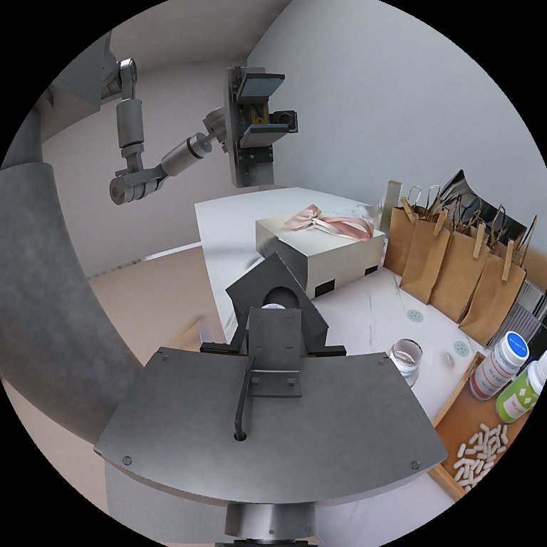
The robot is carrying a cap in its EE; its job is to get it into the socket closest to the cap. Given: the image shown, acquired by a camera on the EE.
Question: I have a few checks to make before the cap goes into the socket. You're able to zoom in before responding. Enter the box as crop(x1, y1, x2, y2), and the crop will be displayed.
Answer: crop(190, 260, 320, 390)
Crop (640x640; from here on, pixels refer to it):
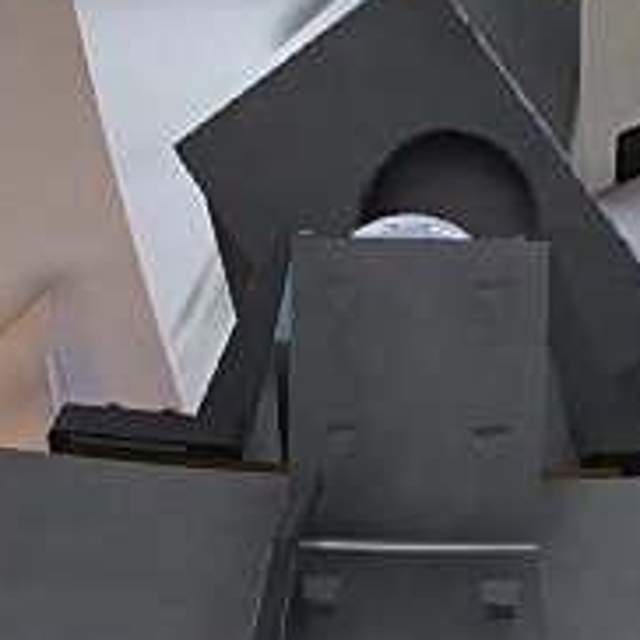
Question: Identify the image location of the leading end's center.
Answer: (409, 304)
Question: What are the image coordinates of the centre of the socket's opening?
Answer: (446, 220)
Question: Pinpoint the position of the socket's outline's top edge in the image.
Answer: (446, 129)
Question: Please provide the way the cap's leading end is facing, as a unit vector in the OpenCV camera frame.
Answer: [-0.01, 0.00, 1.00]
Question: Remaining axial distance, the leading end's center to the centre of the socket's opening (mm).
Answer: Hard to tell from nearly end-on: probably 9 to 32 mm. A look from the side would help.
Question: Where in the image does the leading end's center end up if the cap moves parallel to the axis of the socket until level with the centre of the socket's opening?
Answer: (423, 288)
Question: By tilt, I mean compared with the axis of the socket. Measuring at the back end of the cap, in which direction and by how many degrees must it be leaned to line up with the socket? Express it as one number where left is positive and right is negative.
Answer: +11°
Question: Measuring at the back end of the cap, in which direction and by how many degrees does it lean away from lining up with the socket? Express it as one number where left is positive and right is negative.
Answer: -11°
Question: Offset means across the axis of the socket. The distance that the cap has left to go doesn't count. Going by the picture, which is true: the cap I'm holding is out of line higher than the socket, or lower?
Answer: lower
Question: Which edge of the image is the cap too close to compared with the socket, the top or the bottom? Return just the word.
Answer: bottom
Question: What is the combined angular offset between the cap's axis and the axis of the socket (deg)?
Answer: 11°
